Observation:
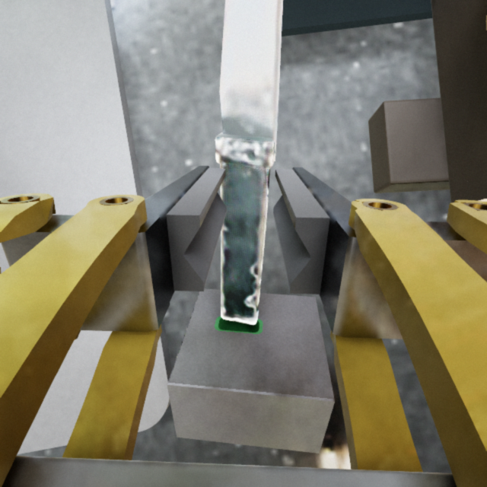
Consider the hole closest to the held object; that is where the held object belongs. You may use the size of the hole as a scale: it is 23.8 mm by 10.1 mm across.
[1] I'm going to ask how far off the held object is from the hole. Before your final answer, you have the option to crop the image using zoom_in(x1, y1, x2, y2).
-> zoom_in(150, 180, 330, 360)
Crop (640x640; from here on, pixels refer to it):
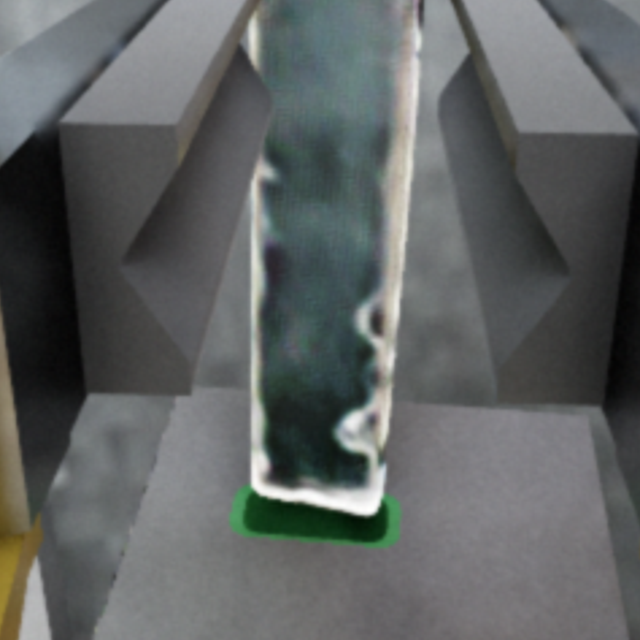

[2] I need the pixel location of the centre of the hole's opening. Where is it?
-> [316, 514]

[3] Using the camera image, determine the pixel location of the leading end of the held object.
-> [317, 495]

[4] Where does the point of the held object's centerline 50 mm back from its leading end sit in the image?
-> [326, 232]

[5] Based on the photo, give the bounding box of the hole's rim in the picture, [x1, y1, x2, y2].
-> [243, 488, 388, 542]

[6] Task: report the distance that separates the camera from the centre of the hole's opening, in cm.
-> 17.4 cm

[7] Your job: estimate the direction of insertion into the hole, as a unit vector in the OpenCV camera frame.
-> [-0.02, 0.86, 0.50]

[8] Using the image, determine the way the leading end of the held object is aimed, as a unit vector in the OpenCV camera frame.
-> [-0.03, 0.87, 0.49]

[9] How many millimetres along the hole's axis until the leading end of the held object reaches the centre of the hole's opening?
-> 2.2 mm

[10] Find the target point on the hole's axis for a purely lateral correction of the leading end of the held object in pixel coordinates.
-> [316, 504]

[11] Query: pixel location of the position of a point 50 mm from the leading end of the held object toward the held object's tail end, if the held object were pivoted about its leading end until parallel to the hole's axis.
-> [321, 234]

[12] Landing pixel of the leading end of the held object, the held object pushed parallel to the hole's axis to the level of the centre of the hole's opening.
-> [317, 505]

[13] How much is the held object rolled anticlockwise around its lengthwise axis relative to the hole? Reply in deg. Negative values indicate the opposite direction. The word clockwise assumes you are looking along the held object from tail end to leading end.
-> -8

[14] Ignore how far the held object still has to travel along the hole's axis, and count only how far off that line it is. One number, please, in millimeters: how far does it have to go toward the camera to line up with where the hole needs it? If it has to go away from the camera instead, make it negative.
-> +2.0 mm

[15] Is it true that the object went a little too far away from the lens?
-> Yes

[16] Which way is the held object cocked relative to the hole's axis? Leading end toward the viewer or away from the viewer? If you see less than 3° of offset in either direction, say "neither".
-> neither

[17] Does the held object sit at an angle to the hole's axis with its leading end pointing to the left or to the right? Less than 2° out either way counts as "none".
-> none

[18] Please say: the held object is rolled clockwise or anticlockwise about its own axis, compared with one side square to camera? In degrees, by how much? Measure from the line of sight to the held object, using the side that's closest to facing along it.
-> clockwise, 12°

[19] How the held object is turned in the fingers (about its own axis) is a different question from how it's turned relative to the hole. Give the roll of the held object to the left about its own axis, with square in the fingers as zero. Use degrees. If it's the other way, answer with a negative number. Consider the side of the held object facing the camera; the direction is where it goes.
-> +11

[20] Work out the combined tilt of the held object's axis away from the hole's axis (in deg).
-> 1°
